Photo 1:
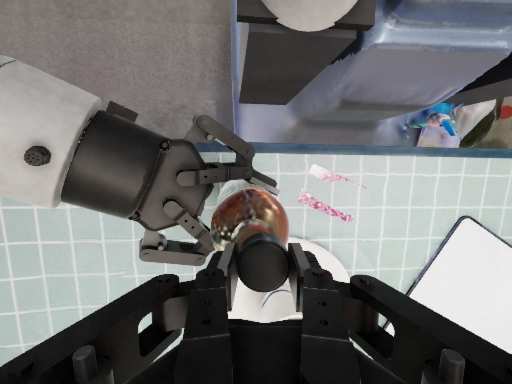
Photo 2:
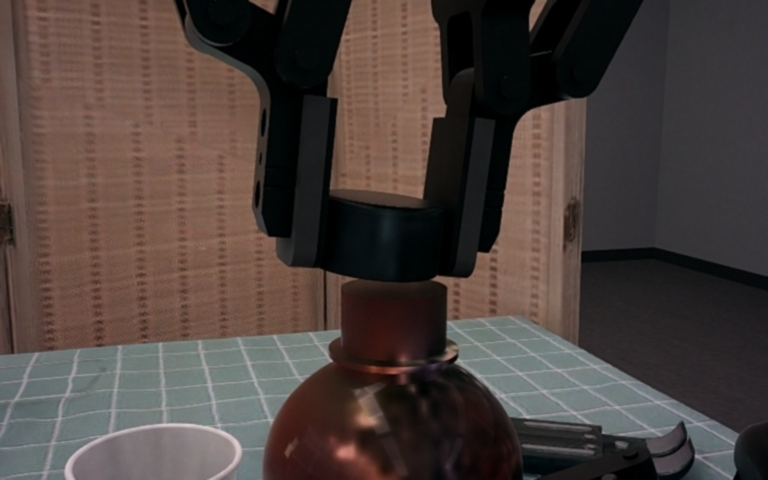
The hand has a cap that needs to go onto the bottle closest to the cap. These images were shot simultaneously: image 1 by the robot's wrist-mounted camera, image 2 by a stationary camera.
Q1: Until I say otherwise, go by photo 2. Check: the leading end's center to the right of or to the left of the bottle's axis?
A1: Left

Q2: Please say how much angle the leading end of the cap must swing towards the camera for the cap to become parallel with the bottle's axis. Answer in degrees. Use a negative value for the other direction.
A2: 0

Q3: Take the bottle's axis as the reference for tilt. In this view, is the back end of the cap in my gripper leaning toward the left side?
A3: No

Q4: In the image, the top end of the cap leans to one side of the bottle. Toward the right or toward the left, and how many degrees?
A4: Toward the right, 6°

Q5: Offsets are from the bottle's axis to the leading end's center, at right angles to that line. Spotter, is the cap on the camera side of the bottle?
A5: No

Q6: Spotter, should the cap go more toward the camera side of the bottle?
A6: Yes
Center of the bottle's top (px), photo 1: (255, 249)
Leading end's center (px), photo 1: (263, 257)
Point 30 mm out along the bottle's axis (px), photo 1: (260, 270)
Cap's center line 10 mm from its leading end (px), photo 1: (263, 263)
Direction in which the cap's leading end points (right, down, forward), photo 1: [0.01, -0.10, 1.00]
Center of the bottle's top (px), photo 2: (394, 287)
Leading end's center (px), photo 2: (372, 266)
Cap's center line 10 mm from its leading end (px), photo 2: (377, 225)
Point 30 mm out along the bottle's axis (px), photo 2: (395, 159)
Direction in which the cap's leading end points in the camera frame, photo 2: [-0.12, 0.98, 0.17]
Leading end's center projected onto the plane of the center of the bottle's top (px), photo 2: (372, 284)
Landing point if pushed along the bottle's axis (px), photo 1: (262, 254)

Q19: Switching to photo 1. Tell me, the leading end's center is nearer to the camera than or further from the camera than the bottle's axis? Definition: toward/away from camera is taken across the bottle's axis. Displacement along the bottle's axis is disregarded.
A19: Further

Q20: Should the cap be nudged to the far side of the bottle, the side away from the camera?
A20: No

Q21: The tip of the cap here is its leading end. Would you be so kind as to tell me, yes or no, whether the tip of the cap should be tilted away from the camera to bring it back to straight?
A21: No

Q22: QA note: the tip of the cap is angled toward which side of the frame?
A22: Right
